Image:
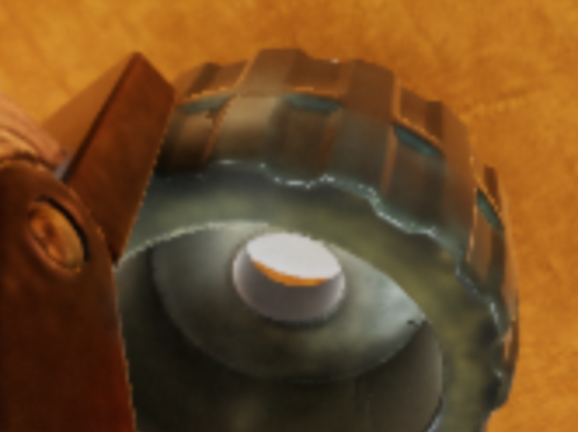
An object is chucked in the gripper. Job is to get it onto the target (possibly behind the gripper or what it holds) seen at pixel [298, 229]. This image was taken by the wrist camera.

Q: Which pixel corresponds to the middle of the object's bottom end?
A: (298, 241)
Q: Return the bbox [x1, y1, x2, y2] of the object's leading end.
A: [100, 44, 509, 390]
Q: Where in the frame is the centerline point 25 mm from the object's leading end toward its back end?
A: (267, 351)
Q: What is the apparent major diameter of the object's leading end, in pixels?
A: 413 px
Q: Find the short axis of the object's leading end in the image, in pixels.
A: 341 px
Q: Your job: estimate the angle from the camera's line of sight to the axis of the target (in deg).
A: 36°
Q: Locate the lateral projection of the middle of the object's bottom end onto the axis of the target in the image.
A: (295, 238)
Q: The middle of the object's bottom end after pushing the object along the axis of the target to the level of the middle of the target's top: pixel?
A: (300, 232)
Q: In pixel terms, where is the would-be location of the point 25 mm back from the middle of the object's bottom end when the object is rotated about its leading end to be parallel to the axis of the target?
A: (262, 357)
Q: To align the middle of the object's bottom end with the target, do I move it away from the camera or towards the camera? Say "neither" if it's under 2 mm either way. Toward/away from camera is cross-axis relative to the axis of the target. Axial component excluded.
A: neither
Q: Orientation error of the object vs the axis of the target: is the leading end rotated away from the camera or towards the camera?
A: away
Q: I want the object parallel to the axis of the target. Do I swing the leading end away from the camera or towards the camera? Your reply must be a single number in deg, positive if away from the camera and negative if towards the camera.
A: -3
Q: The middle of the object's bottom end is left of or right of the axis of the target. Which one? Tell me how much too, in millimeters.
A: 0 mm
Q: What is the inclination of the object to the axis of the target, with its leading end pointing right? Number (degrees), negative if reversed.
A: -1
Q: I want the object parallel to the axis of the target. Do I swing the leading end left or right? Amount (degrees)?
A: right, 1°
